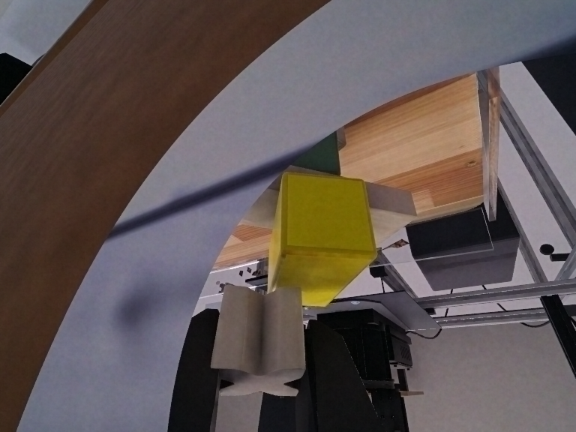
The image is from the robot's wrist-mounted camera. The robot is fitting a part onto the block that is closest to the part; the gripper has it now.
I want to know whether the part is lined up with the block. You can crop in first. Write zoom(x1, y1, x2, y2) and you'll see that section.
zoom(90, 82, 440, 432)
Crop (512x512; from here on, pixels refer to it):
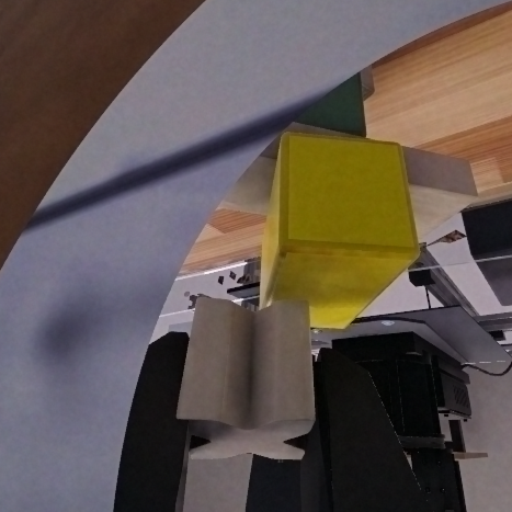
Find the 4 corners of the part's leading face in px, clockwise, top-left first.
(196, 296), (311, 299), (301, 351), (205, 349)
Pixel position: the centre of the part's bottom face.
(253, 326)
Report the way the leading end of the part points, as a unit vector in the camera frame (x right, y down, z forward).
[-0.01, -0.69, 0.73]
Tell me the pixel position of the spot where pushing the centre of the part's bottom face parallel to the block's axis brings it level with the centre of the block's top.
(255, 294)
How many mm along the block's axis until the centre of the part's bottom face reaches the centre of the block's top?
7.8 mm
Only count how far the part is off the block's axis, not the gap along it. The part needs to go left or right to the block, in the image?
Right
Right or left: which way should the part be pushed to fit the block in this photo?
It should be pushed to the right.
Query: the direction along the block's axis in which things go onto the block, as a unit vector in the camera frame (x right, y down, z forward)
[0.01, -0.86, 0.52]
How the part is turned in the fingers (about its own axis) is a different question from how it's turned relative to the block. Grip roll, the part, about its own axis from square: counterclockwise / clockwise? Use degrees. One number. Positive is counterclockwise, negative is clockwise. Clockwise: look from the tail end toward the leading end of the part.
+5
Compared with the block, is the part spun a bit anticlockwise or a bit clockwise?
anticlockwise
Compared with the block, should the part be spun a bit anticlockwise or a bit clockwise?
clockwise
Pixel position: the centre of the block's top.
(321, 299)
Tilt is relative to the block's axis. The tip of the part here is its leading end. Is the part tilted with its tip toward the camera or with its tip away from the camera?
It's tilted 15° with its tip away from the camera.
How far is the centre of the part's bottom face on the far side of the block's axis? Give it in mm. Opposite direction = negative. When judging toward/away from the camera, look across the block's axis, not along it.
-3.5
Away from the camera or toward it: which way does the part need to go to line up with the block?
away
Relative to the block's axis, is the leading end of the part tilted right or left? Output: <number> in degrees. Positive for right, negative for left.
-1
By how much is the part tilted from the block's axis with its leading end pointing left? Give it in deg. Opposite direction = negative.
+1
